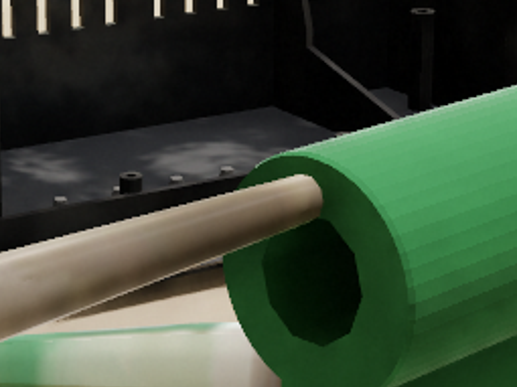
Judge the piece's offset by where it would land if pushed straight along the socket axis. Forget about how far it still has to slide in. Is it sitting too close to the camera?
Yes
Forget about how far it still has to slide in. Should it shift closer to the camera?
No
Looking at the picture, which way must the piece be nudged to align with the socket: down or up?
Down
